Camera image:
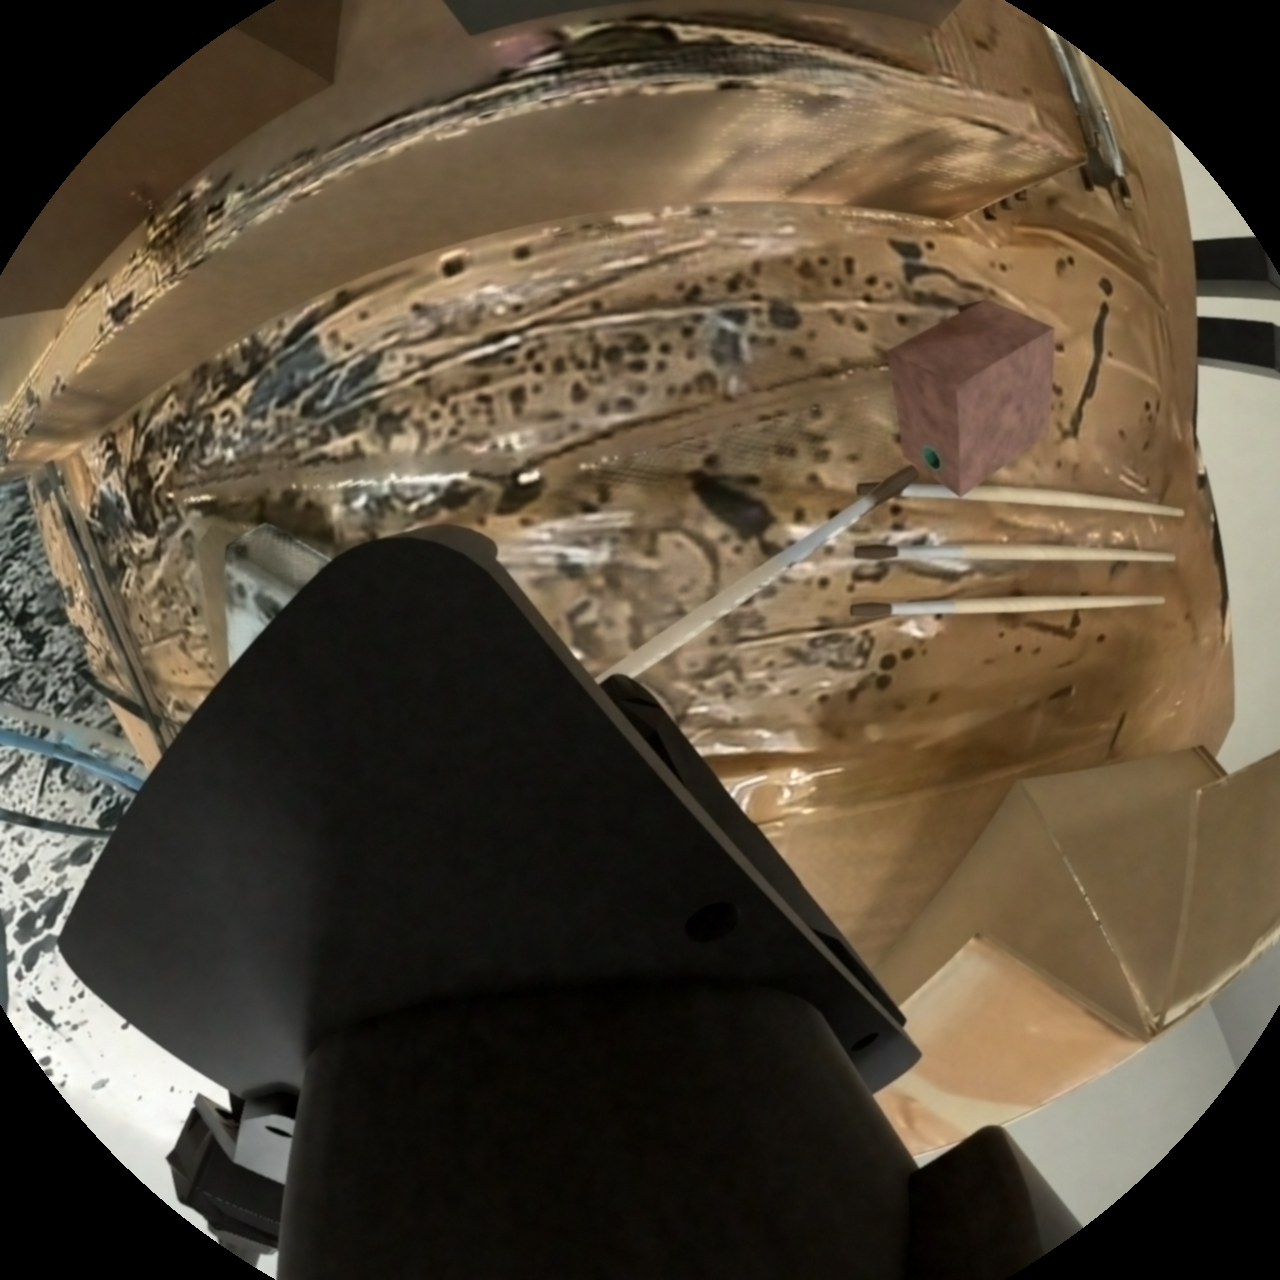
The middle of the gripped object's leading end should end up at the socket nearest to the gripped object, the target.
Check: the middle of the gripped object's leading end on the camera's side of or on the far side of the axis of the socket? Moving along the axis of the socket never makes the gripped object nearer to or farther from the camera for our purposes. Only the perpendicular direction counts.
camera's side
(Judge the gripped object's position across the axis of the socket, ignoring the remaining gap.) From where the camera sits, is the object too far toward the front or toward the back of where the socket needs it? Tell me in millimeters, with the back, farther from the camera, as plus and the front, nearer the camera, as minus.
-8.9 mm
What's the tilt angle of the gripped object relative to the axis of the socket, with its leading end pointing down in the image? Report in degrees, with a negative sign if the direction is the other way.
-1
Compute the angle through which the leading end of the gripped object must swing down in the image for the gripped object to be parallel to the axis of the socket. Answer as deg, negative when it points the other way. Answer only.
1
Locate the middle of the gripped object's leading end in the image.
(913, 471)
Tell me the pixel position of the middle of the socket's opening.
(931, 458)
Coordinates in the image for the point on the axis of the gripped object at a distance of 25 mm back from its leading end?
(844, 519)
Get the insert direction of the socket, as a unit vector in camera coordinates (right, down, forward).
[0.83, -0.55, -0.13]
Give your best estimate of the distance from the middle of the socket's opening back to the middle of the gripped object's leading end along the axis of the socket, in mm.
12.7
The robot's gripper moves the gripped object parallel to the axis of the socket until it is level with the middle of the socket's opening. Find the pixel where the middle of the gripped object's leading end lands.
(945, 450)
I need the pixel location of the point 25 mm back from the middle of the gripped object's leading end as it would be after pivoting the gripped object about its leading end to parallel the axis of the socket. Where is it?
(843, 518)
